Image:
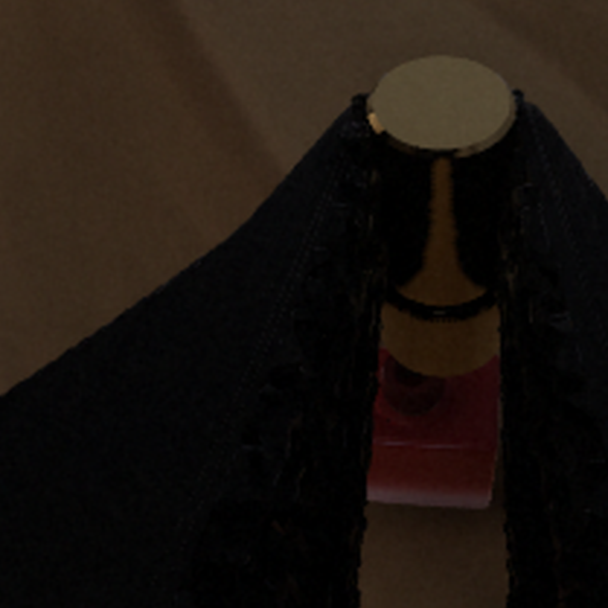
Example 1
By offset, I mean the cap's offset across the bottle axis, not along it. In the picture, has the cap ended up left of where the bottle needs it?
No
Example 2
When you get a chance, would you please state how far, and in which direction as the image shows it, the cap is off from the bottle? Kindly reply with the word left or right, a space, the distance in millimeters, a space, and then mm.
right 5.2 mm
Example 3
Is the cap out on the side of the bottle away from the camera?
No
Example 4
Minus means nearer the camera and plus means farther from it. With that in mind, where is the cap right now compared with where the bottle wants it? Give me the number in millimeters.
-9.2 mm
